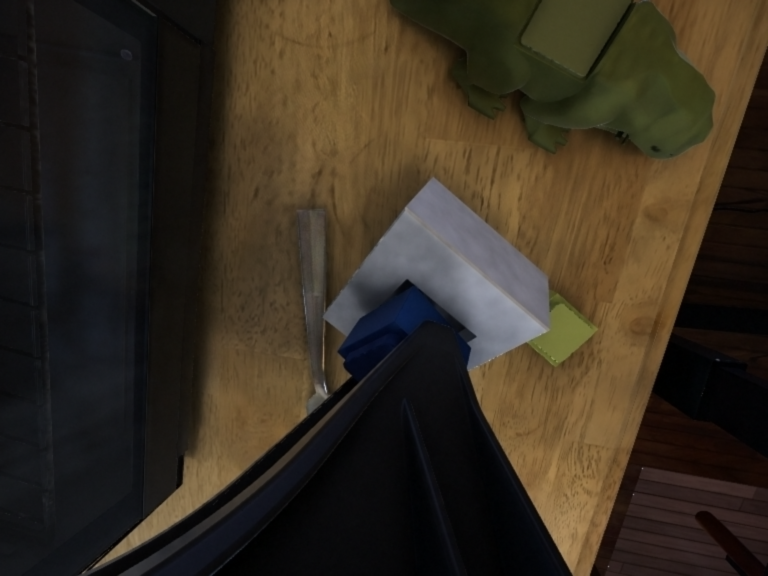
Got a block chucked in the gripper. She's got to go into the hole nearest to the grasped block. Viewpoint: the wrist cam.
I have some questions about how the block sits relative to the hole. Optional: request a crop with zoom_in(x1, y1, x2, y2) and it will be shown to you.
zoom_in(320, 220, 530, 430)
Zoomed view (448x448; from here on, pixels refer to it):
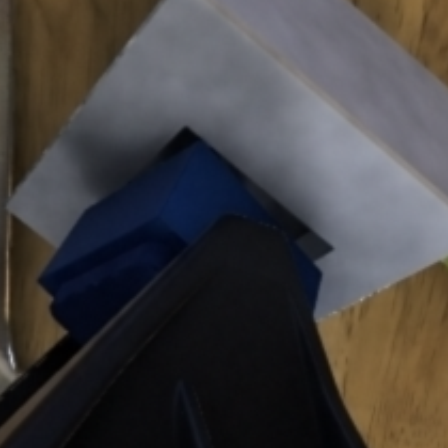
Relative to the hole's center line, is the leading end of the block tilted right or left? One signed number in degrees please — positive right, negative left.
-1
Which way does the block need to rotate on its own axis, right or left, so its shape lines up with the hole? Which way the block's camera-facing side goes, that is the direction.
Left
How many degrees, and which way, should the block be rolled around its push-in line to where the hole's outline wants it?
10° counterclockwise.
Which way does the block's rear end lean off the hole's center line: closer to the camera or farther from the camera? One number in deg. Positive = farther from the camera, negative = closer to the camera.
0
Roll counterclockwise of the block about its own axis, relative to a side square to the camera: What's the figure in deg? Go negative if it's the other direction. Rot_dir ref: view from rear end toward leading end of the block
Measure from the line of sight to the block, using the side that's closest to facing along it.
-30
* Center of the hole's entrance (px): (204, 232)
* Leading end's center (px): (196, 239)
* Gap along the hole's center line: 2.3 mm
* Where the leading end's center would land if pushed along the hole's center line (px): (200, 231)
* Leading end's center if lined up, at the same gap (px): (200, 240)
